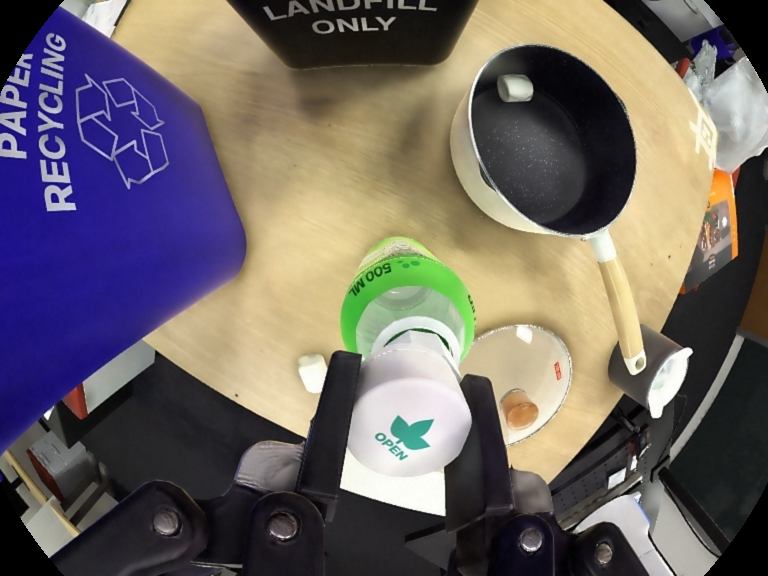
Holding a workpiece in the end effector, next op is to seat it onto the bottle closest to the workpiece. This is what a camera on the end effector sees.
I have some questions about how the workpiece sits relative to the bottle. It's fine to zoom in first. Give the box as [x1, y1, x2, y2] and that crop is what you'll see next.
[310, 330, 500, 520]
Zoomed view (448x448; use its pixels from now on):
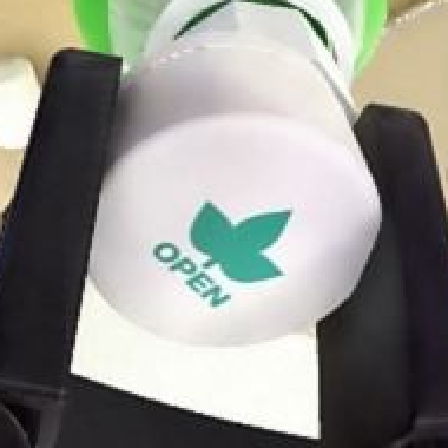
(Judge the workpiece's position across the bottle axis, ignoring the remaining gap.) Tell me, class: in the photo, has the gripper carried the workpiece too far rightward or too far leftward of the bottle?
It has carried it too far leftward.
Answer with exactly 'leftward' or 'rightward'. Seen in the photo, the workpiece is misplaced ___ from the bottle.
leftward
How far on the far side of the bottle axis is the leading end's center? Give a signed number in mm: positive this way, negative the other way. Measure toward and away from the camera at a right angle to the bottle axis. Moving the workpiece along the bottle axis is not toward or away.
-2
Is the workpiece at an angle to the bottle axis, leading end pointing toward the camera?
no
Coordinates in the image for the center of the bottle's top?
(262, 137)
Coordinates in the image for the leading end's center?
(220, 144)
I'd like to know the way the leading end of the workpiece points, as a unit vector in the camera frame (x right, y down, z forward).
[0.00, -0.17, 0.99]
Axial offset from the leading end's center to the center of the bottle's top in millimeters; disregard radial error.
3 mm
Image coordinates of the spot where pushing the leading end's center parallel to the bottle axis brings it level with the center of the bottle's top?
(219, 131)
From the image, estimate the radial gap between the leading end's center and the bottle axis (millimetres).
6
